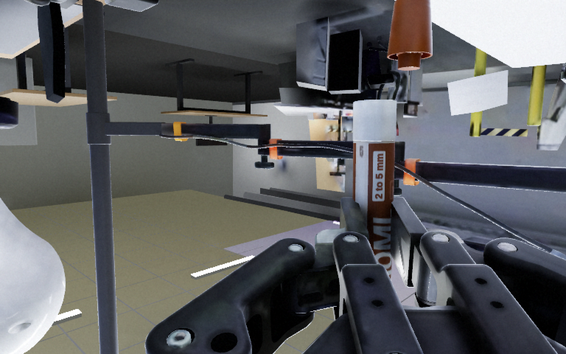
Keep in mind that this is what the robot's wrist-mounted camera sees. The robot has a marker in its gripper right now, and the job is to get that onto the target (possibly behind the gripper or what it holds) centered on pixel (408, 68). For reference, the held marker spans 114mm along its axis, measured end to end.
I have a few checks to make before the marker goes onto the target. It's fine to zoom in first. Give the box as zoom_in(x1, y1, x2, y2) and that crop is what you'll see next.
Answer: zoom_in(310, 40, 450, 180)
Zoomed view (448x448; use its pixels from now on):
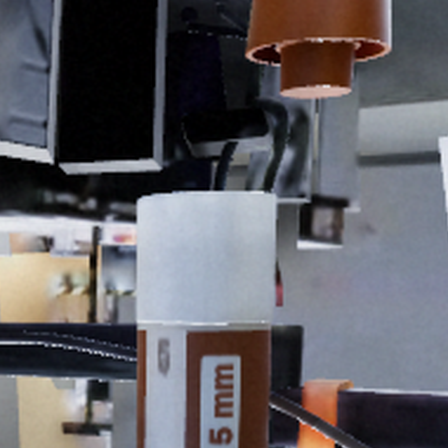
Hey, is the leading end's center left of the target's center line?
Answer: Yes
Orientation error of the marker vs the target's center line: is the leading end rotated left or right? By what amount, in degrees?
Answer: 1° left
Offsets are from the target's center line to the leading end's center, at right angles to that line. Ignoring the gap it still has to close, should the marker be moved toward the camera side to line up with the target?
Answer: No
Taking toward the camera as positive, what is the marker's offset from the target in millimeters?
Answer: 10 mm
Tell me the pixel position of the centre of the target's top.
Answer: (315, 92)
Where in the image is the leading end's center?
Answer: (206, 196)
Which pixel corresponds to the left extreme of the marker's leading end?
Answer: (137, 198)
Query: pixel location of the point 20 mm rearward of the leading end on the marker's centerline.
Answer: (203, 348)
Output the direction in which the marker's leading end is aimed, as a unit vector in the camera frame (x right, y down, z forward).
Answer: [-0.01, -0.99, -0.12]
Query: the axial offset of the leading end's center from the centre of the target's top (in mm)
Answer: 15
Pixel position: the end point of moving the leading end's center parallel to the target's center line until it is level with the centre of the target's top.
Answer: (210, 83)
